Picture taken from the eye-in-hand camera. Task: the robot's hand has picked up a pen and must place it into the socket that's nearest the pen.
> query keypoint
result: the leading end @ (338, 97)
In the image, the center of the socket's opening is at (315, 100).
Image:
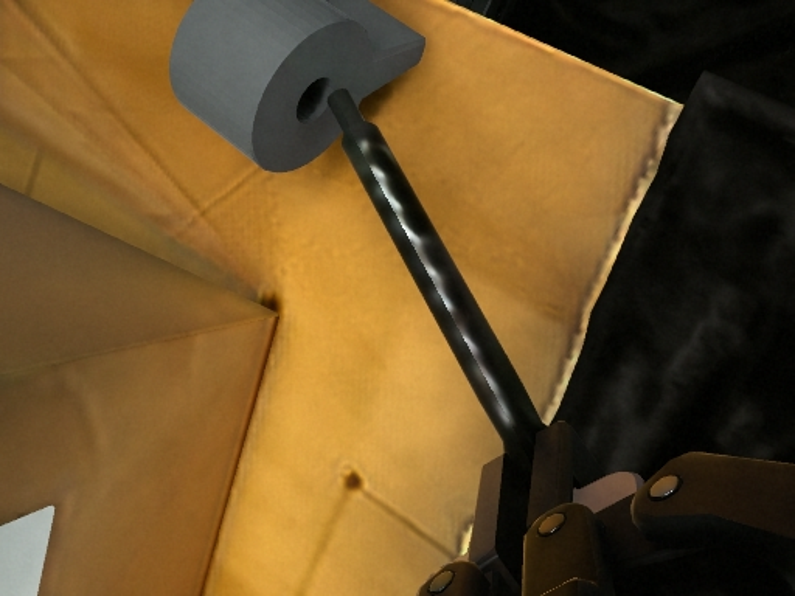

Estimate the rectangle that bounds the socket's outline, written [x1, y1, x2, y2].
[296, 77, 333, 123]
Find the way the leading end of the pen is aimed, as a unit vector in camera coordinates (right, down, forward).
[-0.44, -0.83, 0.34]
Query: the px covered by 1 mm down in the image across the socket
4.1
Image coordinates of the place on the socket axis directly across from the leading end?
(325, 108)
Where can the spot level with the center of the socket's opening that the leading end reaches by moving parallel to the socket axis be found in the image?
(327, 89)
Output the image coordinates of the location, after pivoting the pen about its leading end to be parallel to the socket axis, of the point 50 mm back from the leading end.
(495, 210)
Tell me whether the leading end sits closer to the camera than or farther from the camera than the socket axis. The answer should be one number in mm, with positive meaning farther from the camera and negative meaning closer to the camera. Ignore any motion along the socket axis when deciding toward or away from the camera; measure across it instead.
+2
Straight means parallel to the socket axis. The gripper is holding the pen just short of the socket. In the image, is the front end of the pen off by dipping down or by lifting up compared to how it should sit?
up
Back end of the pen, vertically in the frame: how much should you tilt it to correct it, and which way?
22°, up
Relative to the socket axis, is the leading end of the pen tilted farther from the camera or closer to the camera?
farther
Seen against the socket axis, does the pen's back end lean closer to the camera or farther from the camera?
closer
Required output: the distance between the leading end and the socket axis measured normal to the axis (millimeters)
4 mm
